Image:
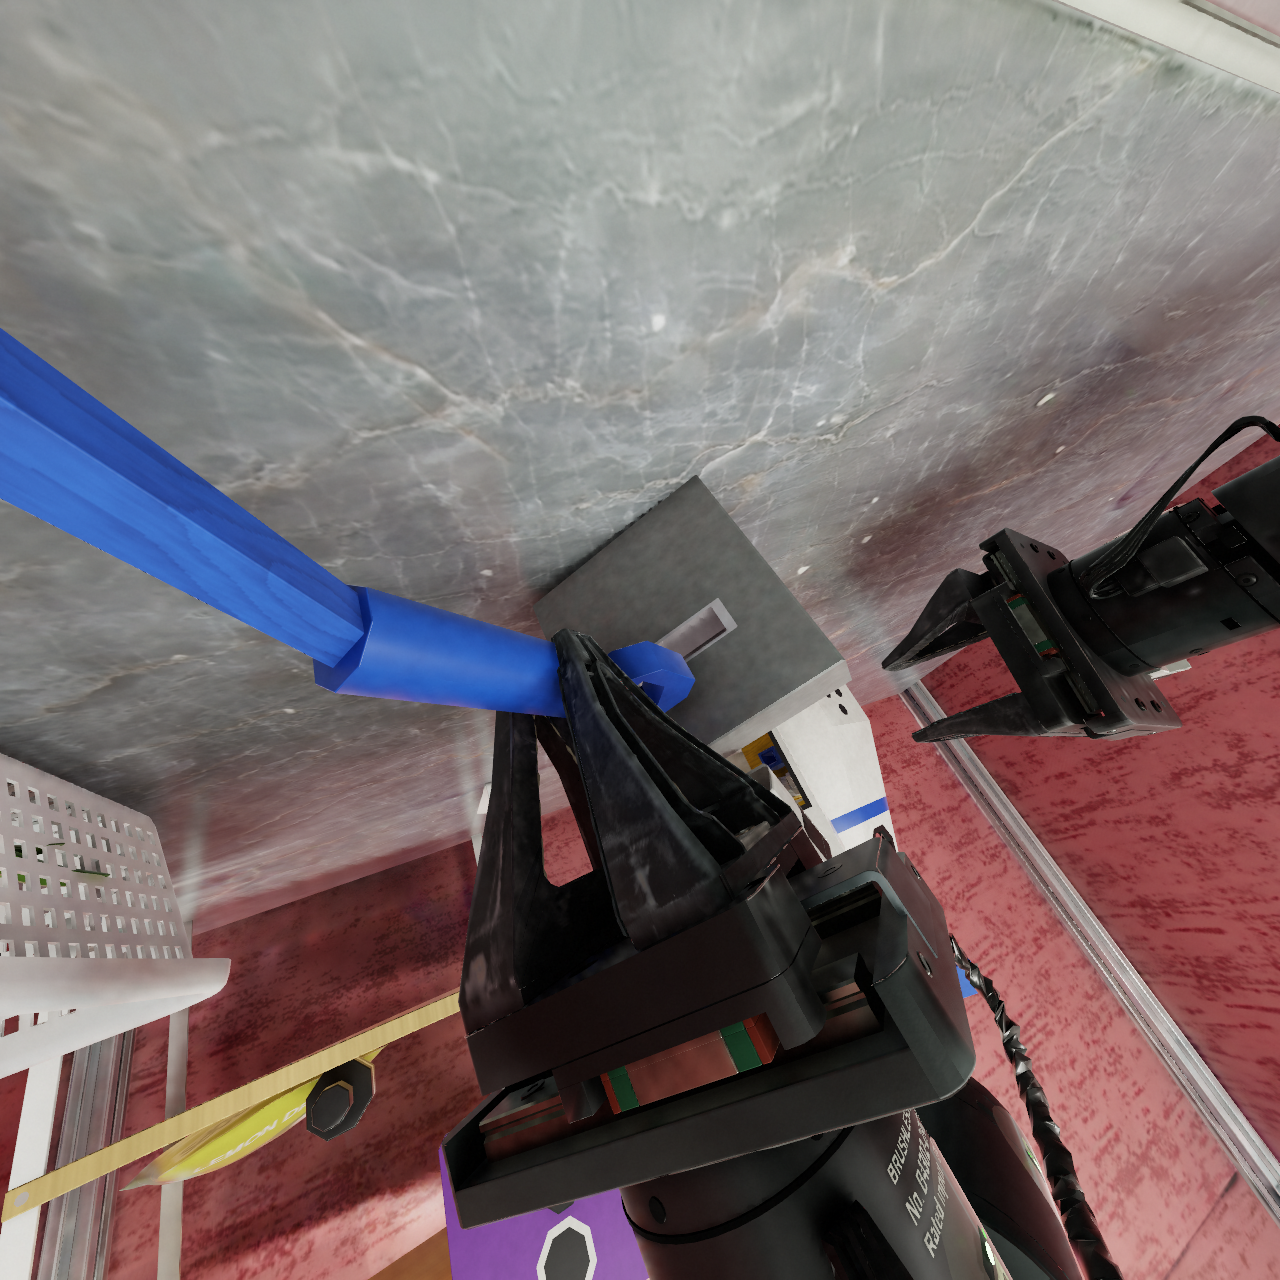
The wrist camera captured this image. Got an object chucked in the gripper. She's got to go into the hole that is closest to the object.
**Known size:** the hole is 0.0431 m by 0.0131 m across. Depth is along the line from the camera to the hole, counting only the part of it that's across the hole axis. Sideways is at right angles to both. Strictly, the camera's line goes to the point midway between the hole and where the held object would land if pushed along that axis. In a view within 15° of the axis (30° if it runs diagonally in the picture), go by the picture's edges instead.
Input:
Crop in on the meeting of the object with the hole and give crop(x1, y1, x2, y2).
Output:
crop(180, 330, 920, 1070)
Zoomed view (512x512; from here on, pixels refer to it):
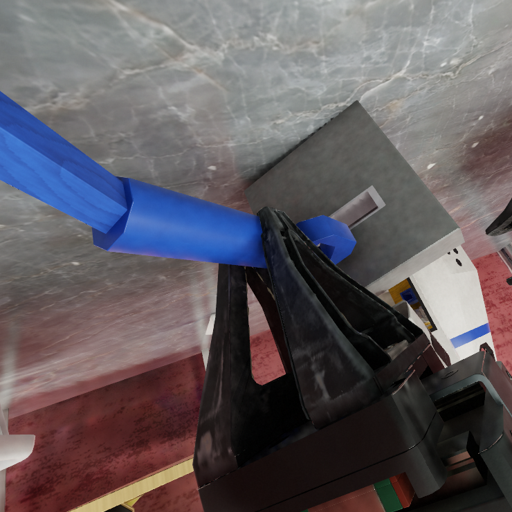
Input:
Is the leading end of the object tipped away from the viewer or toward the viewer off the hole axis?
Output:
toward
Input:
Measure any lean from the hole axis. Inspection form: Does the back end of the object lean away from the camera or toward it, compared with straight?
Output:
The back end leans 3° away from the camera.
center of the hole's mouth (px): (343, 220)
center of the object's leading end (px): (330, 256)
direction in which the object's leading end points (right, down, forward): [0.53, 0.21, 0.82]
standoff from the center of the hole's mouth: 5.5 mm
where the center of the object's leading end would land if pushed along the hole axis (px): (334, 258)
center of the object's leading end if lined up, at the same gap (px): (339, 217)
